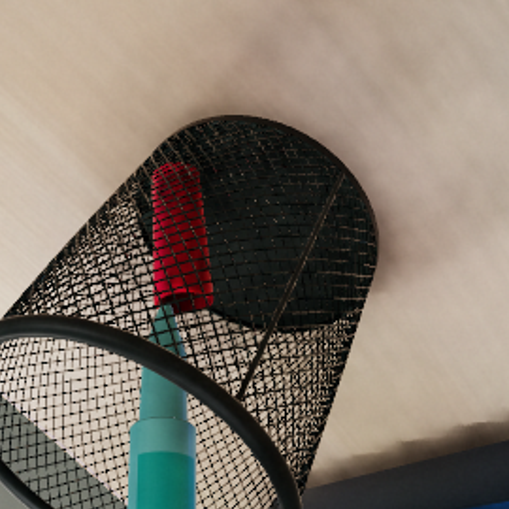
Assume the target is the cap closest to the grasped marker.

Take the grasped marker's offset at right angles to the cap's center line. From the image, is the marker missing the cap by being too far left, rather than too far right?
Yes

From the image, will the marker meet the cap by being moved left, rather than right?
No

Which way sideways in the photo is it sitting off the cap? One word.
left

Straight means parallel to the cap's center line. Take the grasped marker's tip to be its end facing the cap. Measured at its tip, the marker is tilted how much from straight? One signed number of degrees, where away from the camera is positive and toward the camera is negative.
+8°

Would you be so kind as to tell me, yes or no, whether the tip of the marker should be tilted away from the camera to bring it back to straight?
No

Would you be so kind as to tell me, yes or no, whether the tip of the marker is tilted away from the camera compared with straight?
Yes

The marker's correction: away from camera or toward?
Away from the camera.

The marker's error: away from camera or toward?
Toward the camera.

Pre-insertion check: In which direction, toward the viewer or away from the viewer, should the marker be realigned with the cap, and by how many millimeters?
Away from the viewer, 9.8 mm

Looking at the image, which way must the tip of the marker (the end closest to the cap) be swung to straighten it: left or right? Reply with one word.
left
